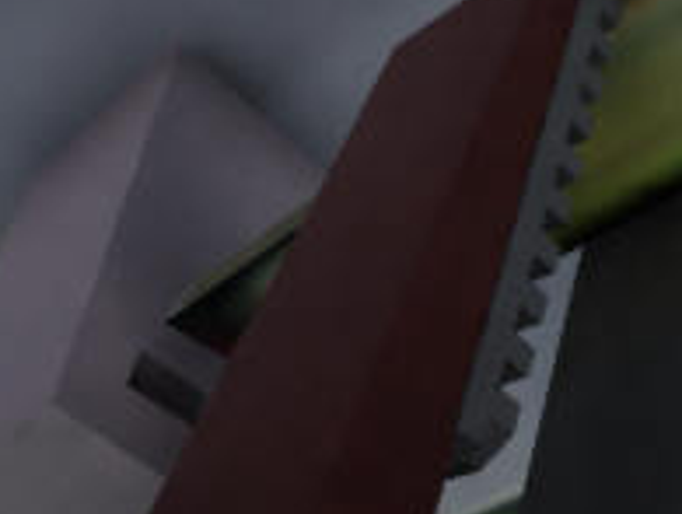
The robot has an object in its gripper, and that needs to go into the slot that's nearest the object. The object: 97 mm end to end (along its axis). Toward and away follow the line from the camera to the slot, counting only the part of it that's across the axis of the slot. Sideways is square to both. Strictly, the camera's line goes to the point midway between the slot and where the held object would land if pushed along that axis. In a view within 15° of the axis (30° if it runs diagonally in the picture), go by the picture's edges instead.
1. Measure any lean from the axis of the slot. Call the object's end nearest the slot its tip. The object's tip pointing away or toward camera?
away
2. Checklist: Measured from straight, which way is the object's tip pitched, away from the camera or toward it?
The tip is pitched 10° away from the camera.
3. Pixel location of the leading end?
(234, 351)
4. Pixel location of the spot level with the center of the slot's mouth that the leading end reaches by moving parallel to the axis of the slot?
(183, 386)
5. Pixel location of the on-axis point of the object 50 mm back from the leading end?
(592, 126)
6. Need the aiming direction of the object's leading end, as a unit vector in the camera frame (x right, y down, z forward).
[-0.68, 0.39, 0.62]
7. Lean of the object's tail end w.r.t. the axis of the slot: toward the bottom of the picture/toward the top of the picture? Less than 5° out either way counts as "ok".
ok
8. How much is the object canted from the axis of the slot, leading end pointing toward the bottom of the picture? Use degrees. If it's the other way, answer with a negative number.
-2
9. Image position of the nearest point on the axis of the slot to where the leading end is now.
(251, 379)
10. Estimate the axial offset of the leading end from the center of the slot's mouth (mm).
8.6 mm
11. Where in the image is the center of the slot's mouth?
(200, 413)
